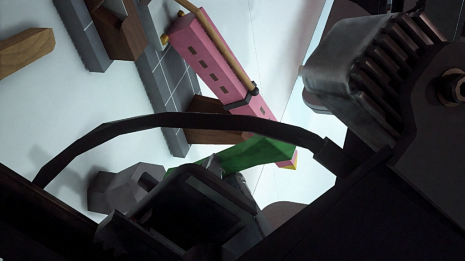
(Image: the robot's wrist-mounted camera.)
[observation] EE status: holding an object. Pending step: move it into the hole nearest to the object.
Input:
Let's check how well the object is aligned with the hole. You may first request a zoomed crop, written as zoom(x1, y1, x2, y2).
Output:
zoom(70, 71, 260, 261)
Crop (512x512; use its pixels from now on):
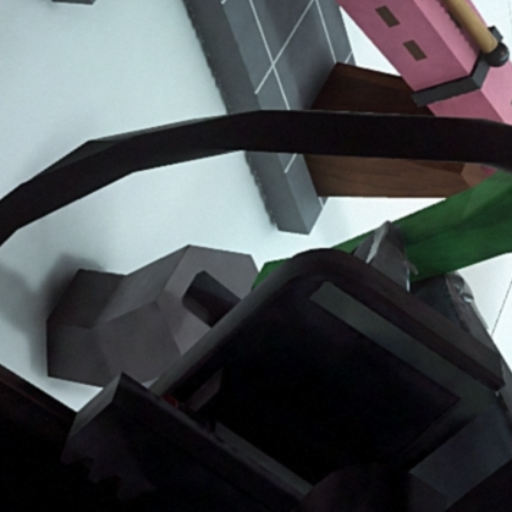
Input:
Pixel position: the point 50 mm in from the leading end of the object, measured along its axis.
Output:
[430, 242]
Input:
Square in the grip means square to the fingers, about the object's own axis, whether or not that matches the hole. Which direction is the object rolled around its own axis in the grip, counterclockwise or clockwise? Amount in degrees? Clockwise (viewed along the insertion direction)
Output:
Counterclockwise, 1°
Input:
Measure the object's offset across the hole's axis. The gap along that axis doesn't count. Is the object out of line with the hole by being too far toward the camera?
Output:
Yes
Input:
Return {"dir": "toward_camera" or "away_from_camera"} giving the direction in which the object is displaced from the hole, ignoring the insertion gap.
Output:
{"dir": "toward_camera"}
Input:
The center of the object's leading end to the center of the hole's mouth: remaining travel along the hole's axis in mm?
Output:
31.9 mm
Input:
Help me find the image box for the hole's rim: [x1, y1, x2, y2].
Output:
[178, 267, 259, 350]
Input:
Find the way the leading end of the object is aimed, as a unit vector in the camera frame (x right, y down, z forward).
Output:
[-0.58, 0.27, 0.77]
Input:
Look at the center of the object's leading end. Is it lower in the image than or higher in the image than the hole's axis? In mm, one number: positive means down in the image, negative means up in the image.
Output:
+2.9
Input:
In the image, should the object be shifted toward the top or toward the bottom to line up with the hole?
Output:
Toward the top
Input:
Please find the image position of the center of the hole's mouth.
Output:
[220, 308]
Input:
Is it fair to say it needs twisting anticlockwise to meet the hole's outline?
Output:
No
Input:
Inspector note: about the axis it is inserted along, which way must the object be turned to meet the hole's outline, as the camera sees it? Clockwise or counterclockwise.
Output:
clockwise
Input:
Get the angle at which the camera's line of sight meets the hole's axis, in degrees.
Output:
33°
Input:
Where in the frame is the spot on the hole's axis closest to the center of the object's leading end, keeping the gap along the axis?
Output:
[301, 276]
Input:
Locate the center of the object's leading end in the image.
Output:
[286, 297]
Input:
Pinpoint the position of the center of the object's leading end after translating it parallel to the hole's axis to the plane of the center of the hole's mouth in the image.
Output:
[206, 328]
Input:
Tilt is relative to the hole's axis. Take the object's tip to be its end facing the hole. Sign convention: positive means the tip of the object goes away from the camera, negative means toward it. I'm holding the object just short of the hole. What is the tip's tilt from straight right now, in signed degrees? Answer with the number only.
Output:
5
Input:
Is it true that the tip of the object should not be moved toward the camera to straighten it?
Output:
No
